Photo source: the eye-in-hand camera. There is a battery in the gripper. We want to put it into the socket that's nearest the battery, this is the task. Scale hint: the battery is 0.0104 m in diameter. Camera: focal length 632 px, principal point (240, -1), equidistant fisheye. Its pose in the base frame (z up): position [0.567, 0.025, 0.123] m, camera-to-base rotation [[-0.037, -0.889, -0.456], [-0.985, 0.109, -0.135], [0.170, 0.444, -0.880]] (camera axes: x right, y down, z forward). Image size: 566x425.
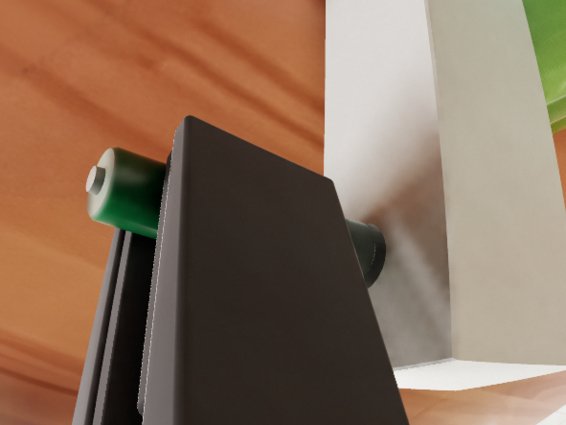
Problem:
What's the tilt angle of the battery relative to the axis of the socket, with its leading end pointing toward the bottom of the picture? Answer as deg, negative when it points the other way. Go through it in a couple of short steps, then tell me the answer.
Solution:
Leading end at (355, 254)
30 mm back along its center line: (188, 209)
If it were straight, that would be at (192, 206)
The difference has a component of 4.1 px toward the bottom of the picture
At about 7.16 px/mm, that's 4.1 / 7.16 = 0.6 mm
Its rear end leans asin(0.6 / 30) = 1° that way, so its leading end points toward the top of the picture
=> -1

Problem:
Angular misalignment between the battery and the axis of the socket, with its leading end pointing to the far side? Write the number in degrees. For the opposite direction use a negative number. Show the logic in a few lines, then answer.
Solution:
Leading end at (355, 254)
30 mm back along its center line: (188, 209)
If it were straight, that would be at (192, 206)
The difference has a component of 2.2 px to the far side
At about 3.03 px/mm, that's 2.2 / 3.03 = 0.7 mm
Its rear end leans asin(0.7 / 30) = 1° that way, so its leading end points to the near side
=> -1

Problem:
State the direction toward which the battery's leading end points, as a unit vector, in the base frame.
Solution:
[-0.54, -0.84, 0.01]

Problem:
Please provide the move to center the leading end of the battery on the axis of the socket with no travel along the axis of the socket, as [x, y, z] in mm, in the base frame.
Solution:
[0.2, -0.1, 0.9]

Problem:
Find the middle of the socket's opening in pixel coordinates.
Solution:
(360, 258)

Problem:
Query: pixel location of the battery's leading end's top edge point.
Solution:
(363, 223)

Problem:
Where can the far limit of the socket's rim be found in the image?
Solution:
(338, 252)

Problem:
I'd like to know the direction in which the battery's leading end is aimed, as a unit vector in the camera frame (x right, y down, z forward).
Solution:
[0.85, 0.39, 0.35]

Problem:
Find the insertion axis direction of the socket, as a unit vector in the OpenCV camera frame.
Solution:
[0.83, 0.41, 0.37]

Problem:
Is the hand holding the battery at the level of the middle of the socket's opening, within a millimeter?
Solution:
yes

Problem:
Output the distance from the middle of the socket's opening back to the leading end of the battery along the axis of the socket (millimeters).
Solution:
0.6 mm

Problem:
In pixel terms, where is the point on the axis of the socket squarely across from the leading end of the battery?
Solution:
(357, 257)

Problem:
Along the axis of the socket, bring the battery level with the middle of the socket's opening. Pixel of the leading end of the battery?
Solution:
(358, 255)
